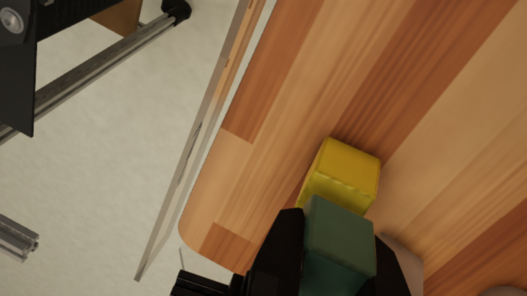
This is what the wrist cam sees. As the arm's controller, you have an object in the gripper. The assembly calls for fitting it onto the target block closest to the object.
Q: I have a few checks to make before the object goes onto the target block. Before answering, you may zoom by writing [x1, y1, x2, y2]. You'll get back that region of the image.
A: [260, 126, 430, 296]
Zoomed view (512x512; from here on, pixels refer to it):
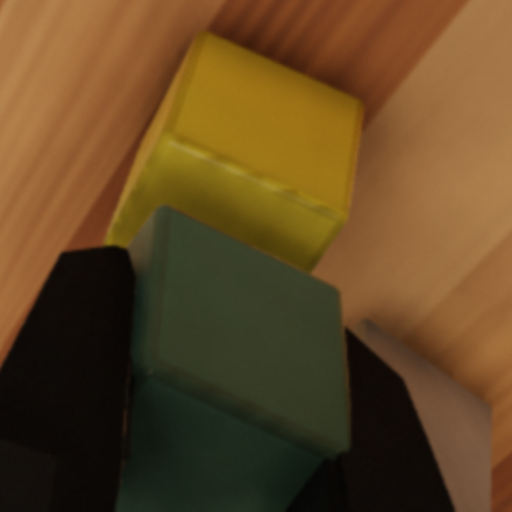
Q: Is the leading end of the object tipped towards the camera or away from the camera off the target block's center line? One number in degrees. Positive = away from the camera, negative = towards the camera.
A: 1
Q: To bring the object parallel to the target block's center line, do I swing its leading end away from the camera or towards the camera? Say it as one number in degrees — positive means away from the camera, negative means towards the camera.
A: -1
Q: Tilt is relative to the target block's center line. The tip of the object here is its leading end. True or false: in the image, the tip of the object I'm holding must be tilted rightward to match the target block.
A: True
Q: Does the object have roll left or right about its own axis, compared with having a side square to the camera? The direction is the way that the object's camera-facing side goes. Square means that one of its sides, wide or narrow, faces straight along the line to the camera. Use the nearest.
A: Right
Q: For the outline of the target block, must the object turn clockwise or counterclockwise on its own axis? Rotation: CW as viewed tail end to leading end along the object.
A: Counterclockwise
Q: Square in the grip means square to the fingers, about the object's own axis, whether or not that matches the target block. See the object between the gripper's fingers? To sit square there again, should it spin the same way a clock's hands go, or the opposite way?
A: It should spin the opposite way to a clock's hands, by 9°.
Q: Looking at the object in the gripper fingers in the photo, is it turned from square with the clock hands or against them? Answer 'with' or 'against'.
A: with
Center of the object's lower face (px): x=200, y=304
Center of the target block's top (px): x=216, y=241
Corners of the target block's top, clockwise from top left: x=160, y=133, x=351, y=219, x=267, y=341, x=95, y=261
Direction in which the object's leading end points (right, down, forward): [0.17, -0.56, 0.81]
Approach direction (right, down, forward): [0.31, -0.54, 0.78]
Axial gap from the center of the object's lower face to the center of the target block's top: 14 mm
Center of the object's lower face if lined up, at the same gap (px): x=198, y=306
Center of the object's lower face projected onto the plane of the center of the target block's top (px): x=217, y=240
